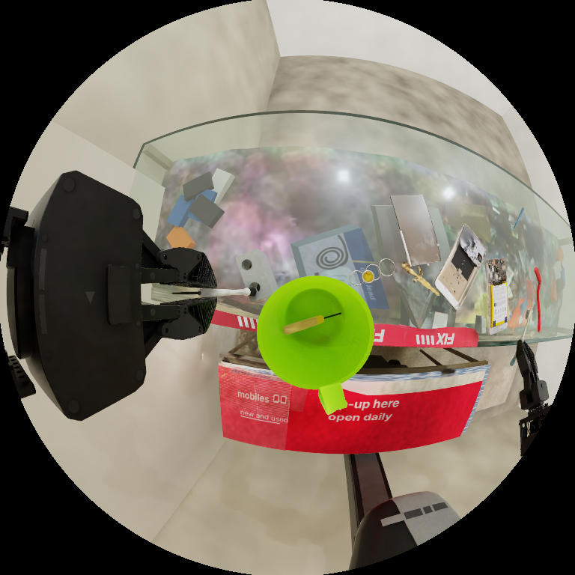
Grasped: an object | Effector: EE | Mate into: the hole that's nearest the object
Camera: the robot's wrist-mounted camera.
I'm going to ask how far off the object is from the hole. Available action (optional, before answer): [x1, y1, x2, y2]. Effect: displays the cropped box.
[200, 230, 300, 330]
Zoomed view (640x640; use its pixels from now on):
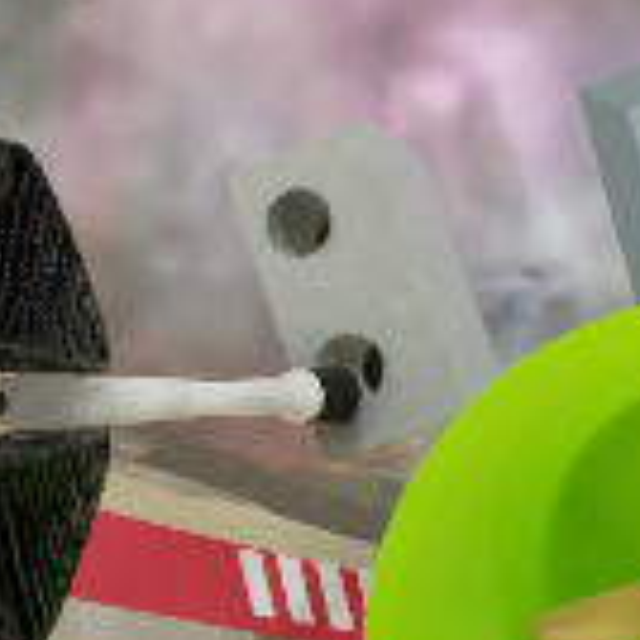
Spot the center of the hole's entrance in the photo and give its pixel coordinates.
x=349, y=368
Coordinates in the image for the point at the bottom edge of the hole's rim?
x=350, y=405
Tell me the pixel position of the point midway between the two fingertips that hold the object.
x=84, y=400
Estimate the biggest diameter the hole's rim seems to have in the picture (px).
73
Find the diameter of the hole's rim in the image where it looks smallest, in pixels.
68
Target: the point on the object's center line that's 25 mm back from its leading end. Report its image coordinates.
x=266, y=397
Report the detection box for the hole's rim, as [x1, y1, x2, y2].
[315, 332, 384, 405]
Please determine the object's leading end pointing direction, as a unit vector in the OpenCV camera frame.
[0.39, 0.01, 0.92]
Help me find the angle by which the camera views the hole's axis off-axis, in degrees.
17
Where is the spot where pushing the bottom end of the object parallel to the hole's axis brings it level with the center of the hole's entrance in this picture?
x=340, y=395
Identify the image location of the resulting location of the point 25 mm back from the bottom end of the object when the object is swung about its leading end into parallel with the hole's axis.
x=295, y=397
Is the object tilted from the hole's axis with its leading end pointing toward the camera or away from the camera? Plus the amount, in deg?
15° toward
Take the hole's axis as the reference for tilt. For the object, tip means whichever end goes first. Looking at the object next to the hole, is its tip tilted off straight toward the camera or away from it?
Its tip is tilted off toward the camera.
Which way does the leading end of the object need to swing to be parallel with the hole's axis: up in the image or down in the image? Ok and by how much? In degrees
1° up
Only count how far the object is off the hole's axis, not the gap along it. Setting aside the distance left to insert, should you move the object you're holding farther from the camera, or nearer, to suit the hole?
Nearer
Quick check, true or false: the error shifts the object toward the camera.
False
